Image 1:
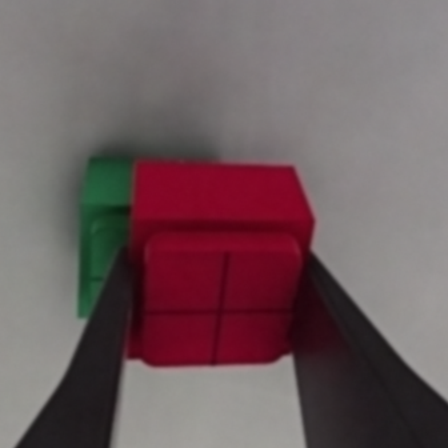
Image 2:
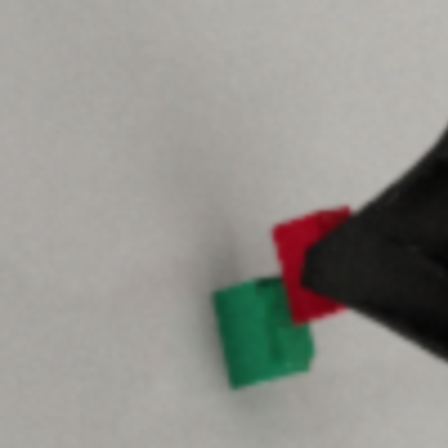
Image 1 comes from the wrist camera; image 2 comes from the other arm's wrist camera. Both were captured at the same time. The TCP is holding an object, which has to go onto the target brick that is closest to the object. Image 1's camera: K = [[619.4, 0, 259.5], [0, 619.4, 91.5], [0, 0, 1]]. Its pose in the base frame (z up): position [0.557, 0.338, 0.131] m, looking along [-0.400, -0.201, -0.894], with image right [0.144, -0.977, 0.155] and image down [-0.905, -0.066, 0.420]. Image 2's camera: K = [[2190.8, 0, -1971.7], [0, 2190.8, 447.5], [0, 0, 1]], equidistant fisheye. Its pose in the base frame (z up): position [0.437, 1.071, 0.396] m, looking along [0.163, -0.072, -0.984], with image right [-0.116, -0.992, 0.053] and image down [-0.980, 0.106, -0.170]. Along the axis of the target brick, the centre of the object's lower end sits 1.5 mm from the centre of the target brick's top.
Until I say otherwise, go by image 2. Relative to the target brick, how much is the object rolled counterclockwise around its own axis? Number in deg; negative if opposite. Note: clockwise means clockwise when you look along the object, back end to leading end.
1

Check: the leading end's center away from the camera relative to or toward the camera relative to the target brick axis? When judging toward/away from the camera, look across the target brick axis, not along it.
away

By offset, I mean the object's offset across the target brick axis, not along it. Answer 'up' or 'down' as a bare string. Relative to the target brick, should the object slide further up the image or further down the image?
down

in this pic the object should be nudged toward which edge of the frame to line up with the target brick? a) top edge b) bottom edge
b

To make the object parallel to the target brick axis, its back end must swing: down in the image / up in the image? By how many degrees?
down, 1°
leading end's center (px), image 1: [209, 228]
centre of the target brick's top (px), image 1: [152, 279]
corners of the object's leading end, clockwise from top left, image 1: [135, 159], [294, 165], [274, 289], [128, 289]
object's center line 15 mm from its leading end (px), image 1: [215, 277]
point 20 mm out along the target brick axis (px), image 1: [152, 353]
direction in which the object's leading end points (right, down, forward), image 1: [-0.15, -0.40, 0.90]
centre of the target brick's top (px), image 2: [294, 322]
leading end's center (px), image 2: [300, 272]
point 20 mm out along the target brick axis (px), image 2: [340, 308]
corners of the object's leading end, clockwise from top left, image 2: [270, 227], [307, 221], [330, 317], [293, 326]
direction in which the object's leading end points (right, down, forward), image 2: [-0.04, 0.19, 0.98]
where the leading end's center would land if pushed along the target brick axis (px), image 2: [297, 274]
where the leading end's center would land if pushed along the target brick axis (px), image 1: [208, 224]

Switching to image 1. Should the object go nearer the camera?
No

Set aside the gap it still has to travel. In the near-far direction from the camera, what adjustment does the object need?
Move it farther from the camera.
